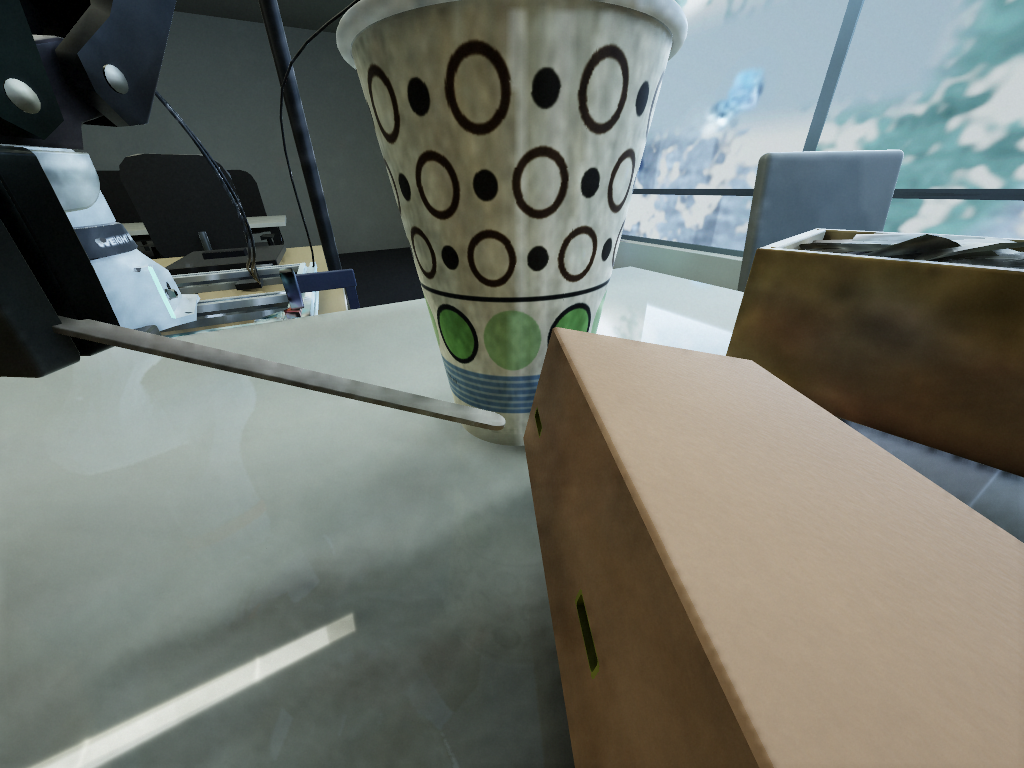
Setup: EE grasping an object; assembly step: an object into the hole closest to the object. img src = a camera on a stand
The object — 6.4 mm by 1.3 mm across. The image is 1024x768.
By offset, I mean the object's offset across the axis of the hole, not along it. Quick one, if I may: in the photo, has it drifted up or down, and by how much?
Down, 1.4 mm
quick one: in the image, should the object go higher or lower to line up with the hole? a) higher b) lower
a
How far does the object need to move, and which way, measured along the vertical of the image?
1.4 mm toward the top
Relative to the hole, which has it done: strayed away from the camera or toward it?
away
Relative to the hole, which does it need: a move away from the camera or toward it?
toward
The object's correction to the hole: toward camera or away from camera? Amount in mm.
Toward camera, 4.7 mm.
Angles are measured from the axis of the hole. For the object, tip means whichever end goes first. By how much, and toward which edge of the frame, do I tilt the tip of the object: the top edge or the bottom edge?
6° toward the top edge
